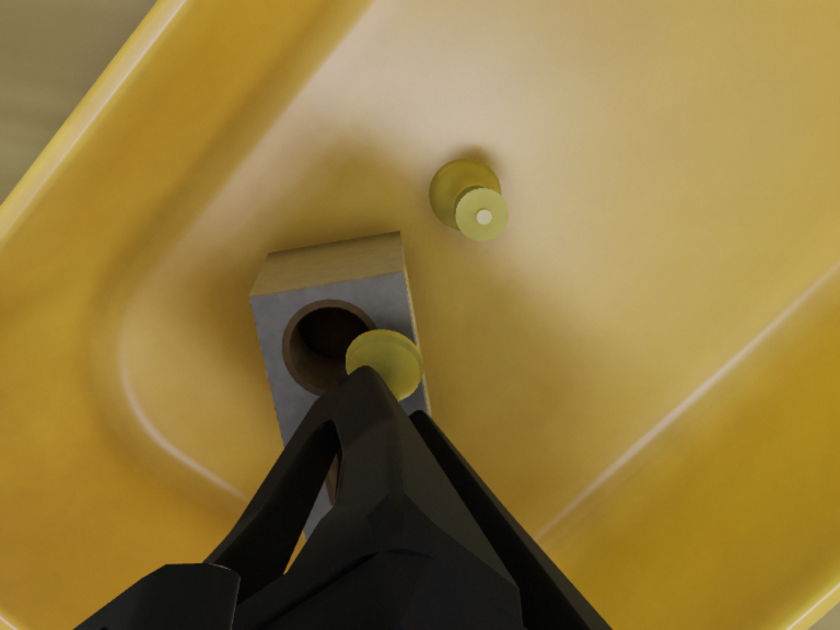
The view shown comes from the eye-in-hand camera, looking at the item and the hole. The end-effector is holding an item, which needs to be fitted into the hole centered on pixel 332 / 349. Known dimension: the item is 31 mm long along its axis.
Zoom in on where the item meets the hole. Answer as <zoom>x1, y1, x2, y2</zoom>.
<zoom>220, 180, 530, 490</zoom>
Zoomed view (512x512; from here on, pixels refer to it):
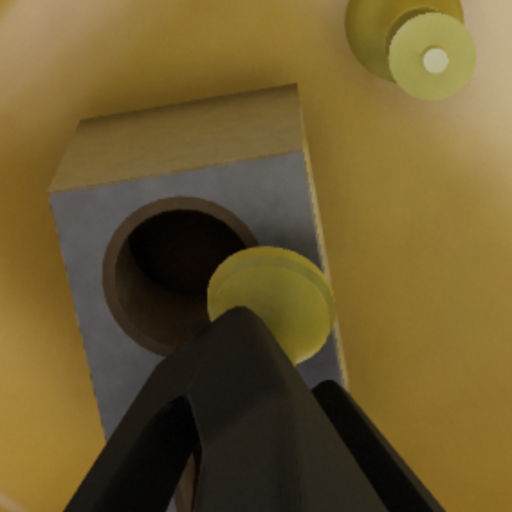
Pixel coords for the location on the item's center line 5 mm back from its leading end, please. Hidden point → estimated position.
[268, 325]
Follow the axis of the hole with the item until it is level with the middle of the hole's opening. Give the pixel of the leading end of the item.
[271, 276]
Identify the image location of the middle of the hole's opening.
[184, 279]
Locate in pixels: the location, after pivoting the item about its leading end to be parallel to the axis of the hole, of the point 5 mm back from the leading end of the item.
[272, 313]
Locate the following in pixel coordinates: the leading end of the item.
[272, 298]
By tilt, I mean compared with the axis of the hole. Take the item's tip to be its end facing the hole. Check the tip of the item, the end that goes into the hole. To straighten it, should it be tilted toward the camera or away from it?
Away from it
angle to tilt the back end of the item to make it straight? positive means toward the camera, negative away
+19.5°
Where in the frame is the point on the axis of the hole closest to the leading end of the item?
[181, 301]
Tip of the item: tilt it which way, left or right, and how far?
4.3° to the left
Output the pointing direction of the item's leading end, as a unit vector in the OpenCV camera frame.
[0.06, -0.61, 0.79]
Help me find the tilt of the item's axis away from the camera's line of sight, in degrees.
40.8°
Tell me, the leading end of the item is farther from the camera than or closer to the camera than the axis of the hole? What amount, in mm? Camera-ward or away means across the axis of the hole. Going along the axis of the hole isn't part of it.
closer, 1.1 mm
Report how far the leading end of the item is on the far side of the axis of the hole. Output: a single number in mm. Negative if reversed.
-1.1
